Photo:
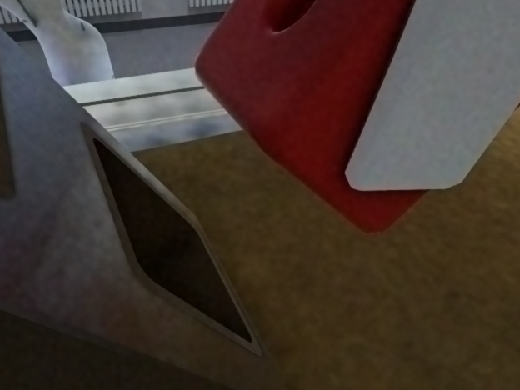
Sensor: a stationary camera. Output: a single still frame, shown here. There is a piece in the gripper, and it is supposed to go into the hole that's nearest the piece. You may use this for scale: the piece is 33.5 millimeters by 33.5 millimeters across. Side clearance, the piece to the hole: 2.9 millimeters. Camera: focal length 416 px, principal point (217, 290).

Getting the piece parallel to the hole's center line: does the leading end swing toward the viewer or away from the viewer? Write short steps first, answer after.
If it were straight, the piece would be seen about 94° from end-on
It's seen about 87° from end-on
Its rear end leans 94 - 87 = 7° toward the viewer, so its leading end points away from the viewer
Final answer: Toward
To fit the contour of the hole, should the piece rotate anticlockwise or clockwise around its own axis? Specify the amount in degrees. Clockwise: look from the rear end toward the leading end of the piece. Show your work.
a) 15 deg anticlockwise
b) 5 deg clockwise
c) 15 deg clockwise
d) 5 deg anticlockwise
Across its leading end, its midline runs from (216, 103) to (327, 196)
Matched to the hole, that would run from (220, 107) to (323, 193)
So it's rolled about 5° clockwise
Final answer: d
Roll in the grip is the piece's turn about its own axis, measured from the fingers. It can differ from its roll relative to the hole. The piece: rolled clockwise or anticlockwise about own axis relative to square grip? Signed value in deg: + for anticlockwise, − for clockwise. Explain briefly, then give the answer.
Across its leading end, its midline runs from (216, 103) to (327, 196)
Square in the fingers, that would run from (214, 101) to (330, 199)
So it's rolled about 3° anticlockwise
Final answer: 3
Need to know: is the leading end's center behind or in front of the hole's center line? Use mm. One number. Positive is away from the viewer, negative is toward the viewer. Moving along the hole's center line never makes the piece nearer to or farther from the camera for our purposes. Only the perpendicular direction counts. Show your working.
Leading end at (280, 157), hole at (177, 244)
Gap along the axis ≈ 26.4 mm
Pushed straight in, it lands at (166, 244)
Its miss has a component of 8.4 px toward the viewer
Scale that way ≈ 1.23 px/mm
Offset = 8.4 / 1.23 = 6.8 mm
Final answer: -6.8
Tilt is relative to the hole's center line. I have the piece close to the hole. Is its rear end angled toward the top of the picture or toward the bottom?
Top
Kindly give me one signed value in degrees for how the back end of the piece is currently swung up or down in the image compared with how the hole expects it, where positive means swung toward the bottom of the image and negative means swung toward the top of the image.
-12°
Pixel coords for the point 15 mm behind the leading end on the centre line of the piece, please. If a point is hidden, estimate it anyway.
(343, 84)
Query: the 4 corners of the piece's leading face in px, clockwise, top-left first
(184, 67), (290, 159), (375, 245), (261, 153)
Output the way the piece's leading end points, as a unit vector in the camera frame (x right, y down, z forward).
[-0.63, 0.68, 0.37]
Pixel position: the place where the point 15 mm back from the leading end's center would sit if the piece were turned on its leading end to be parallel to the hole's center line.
(353, 100)
